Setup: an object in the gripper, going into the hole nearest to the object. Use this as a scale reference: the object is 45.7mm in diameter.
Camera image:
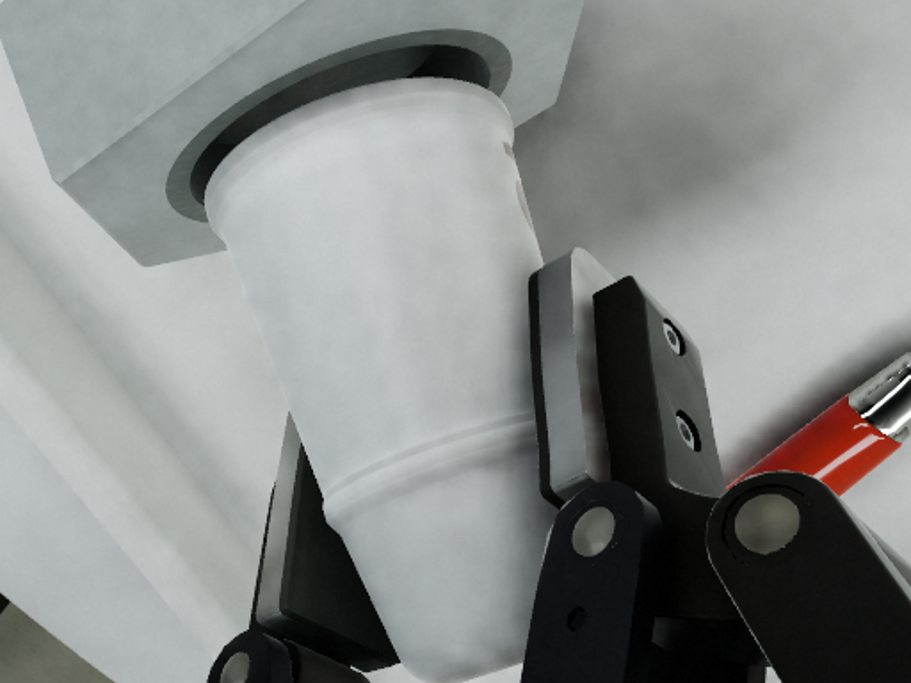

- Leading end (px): (359,167)
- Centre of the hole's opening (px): (343,137)
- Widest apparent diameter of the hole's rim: 322 px
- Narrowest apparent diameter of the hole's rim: 121 px
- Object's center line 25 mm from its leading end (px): (410,323)
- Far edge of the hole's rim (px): (364,185)
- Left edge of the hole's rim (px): (196,200)
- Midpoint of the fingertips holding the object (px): (462,354)
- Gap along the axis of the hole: 4.8 mm
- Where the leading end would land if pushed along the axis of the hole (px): (347,138)
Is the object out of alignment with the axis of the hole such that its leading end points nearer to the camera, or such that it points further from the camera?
Further
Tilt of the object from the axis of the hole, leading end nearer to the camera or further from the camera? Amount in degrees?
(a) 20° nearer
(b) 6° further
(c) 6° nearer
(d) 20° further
b
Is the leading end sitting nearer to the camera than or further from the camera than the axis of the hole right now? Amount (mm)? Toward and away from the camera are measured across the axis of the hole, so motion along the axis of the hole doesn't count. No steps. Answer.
1.0 mm further
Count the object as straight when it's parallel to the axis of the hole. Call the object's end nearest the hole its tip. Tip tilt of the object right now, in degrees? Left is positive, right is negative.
-5°
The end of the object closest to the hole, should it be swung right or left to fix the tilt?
It should be swung left.
